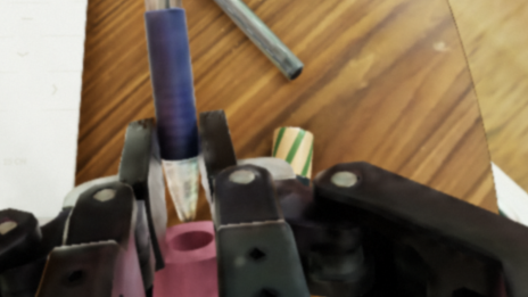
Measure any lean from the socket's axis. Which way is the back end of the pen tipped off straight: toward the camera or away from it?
The back end is tipped toward the camera.
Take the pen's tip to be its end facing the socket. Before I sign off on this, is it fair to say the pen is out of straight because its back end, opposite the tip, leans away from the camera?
No
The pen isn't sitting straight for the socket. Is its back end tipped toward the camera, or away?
Toward
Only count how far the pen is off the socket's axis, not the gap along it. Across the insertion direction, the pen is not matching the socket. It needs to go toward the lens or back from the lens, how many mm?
Toward the lens, 1.7 mm.
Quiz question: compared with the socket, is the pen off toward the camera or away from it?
Away from it
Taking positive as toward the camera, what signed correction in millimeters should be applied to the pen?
+1.7 mm
